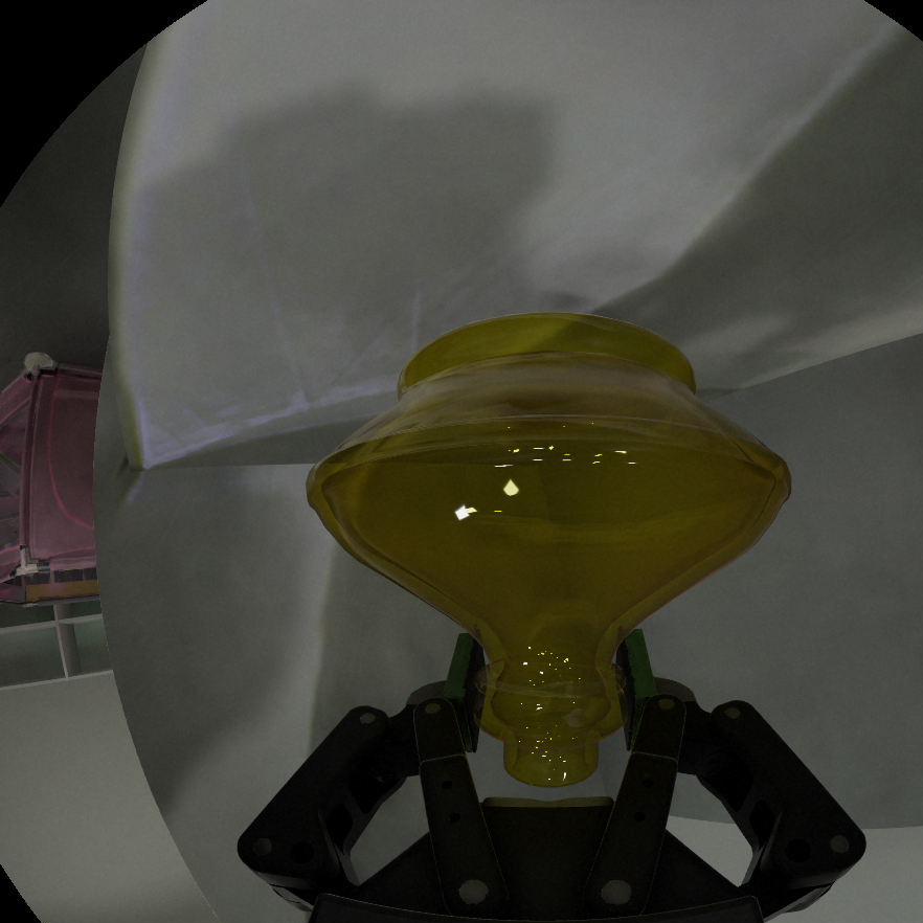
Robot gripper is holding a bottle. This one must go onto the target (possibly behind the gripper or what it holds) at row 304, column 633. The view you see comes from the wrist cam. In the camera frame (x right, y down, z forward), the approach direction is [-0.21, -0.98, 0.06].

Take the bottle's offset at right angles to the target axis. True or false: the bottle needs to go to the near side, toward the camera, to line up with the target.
True
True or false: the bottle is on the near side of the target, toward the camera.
False
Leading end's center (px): [546, 383]
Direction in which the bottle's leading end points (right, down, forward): [-0.01, -1.00, 0.04]
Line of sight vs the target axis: 60°
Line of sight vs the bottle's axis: 68°
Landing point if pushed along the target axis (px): [536, 341]
